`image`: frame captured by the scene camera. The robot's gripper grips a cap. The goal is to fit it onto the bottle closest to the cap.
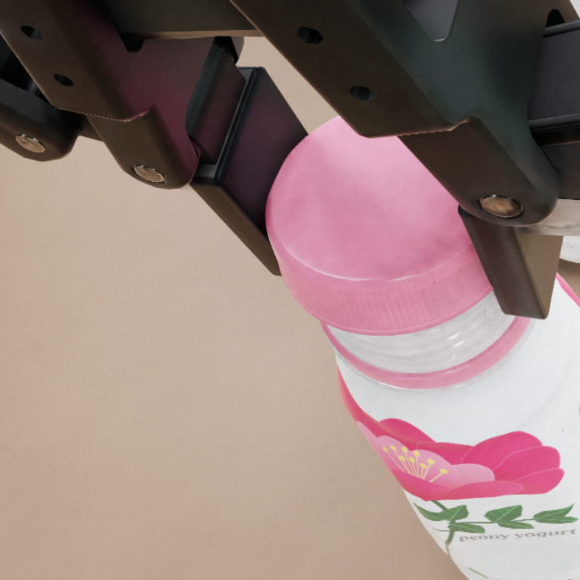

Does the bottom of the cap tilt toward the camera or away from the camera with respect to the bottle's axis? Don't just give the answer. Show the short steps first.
Bottom at (396, 229)
10 mm back along its center line: (382, 191)
If it were straight, that would be at (380, 199)
The difference has a component of 6.6 px away from the camera
At about 5.2 px/mm, that's 6.6 / 5.2 = 1.3 mm
Its top leans asin(1.3 / 10) = 7° that way, so its bottom points toward the camera
=> Toward
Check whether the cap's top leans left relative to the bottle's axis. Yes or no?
No
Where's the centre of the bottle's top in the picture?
(404, 244)
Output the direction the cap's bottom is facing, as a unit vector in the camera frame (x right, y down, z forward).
[0.33, 0.62, 0.71]
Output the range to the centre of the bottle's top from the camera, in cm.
15.7 cm
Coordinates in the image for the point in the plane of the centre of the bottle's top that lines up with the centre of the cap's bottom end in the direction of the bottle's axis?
(404, 244)
